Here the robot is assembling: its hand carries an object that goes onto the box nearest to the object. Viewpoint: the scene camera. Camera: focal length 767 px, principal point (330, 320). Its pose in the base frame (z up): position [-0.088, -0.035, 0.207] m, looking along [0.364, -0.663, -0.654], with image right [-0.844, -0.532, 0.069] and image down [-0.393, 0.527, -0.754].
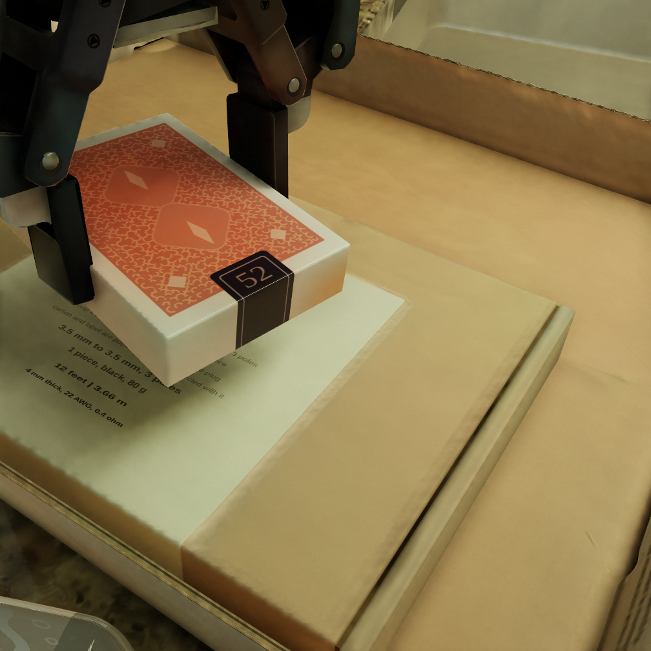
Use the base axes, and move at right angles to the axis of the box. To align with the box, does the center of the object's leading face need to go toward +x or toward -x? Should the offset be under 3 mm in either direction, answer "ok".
+x

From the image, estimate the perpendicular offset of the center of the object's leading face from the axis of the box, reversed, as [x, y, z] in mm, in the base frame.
[4.9, -16.4, 0.0]

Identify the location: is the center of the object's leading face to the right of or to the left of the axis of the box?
left

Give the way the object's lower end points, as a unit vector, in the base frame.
[0.07, 0.00, -1.00]

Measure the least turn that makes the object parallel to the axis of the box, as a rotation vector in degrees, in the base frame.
[0, 4, 0]

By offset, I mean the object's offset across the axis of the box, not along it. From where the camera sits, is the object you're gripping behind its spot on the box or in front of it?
In front

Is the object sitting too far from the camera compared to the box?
No

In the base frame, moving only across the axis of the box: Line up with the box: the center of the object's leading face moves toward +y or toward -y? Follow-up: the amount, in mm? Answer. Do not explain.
-y, 16.4 mm

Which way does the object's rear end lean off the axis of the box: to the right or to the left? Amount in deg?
right, 3°

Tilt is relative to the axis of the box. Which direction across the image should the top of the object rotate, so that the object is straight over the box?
Left

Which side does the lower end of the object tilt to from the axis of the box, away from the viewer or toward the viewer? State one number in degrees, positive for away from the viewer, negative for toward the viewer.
3

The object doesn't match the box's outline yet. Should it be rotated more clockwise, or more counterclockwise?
It should be rotated more counterclockwise.

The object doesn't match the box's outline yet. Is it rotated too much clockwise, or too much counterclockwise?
It's rotated too much clockwise.
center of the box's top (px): (194, 297)
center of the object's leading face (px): (168, 253)
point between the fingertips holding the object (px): (173, 263)
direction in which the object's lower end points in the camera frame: [-0.12, 0.72, 0.68]

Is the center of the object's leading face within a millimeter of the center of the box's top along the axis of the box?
no
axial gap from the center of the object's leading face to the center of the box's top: 31.2 mm
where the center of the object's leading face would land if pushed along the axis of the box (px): (174, 327)
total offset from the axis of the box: 17.1 mm
